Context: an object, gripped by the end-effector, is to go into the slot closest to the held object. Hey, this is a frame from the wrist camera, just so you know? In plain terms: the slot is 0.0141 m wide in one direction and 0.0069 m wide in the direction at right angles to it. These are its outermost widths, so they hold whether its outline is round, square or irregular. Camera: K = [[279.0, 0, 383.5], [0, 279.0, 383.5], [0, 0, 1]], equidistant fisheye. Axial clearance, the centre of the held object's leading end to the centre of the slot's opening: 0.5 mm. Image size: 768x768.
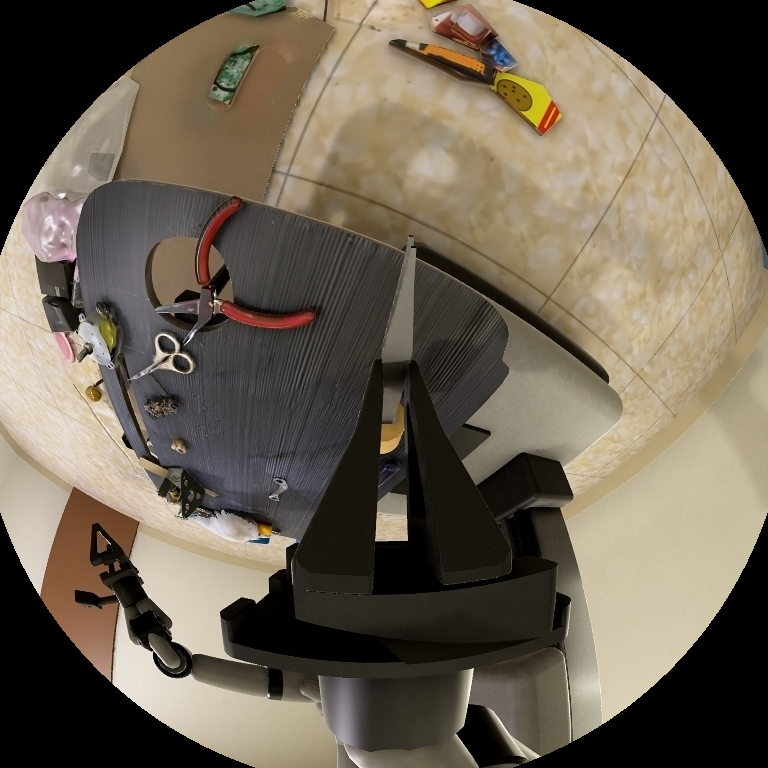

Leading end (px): (387, 418)
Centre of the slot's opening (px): (382, 418)
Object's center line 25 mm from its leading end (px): (389, 401)
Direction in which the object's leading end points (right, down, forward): [-0.04, 0.46, 0.89]
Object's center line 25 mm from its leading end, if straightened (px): (388, 404)
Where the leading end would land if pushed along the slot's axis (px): (387, 418)
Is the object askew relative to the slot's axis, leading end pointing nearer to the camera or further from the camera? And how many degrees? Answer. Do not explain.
4 deg nearer
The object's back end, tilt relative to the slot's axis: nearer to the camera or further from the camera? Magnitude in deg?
4 deg further
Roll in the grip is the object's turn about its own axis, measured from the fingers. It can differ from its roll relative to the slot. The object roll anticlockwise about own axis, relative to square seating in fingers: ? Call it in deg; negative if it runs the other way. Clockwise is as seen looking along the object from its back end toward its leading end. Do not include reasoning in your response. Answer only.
2
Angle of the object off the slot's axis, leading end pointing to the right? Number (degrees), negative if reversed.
-1
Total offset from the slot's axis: 2.8 mm
